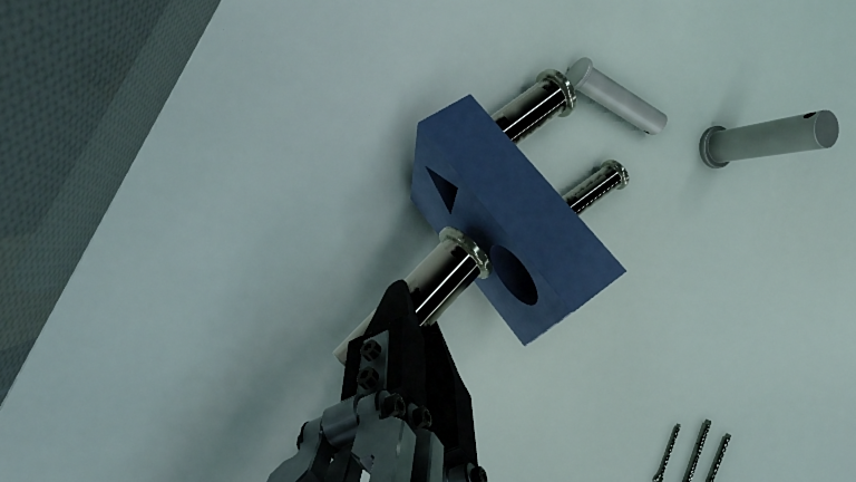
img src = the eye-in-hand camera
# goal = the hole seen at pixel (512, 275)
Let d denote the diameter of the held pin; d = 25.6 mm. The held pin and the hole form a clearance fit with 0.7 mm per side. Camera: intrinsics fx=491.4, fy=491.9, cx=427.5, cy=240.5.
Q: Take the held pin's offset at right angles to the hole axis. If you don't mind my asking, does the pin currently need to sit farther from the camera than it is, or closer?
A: closer
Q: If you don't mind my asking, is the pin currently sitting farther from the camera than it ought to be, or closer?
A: farther
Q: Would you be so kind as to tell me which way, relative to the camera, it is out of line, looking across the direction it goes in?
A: Away from the camera
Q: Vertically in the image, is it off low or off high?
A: High
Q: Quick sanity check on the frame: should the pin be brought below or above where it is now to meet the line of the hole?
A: Below
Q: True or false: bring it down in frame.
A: True
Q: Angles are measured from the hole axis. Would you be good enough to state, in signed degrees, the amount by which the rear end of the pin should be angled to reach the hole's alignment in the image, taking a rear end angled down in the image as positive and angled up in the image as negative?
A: -12°
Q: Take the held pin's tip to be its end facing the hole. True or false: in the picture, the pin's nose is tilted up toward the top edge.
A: True
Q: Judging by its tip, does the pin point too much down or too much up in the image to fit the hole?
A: up
